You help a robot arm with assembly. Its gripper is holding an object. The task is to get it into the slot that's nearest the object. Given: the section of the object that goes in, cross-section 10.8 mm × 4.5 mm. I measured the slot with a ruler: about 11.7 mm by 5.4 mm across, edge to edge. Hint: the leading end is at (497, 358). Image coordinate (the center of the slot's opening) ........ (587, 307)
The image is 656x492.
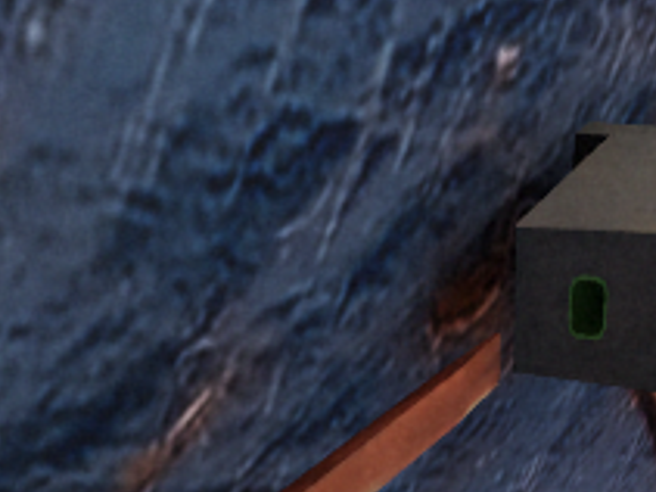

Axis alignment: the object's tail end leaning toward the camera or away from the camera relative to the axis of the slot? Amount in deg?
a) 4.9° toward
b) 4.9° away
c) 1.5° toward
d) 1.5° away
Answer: b

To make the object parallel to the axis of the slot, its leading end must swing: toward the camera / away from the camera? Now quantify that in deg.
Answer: Away, 4.9°

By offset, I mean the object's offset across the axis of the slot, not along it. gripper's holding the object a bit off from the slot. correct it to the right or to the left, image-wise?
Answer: to the right

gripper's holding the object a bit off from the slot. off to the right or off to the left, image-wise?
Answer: to the left

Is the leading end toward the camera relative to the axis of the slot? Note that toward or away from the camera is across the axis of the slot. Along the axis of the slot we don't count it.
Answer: Yes

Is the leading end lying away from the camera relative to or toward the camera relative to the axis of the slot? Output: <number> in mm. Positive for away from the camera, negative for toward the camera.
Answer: -4.2

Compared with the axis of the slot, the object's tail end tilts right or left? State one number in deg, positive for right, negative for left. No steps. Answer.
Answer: -6.7

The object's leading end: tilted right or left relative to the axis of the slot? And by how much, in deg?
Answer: Right, 6.7°

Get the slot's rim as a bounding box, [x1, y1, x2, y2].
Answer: [570, 280, 604, 335]

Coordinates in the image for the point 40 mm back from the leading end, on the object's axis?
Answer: (354, 468)

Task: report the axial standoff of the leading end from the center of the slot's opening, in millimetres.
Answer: 34.9 mm

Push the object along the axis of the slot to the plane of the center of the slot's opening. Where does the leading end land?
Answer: (573, 275)

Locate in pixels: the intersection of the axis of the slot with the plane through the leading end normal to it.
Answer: (513, 393)
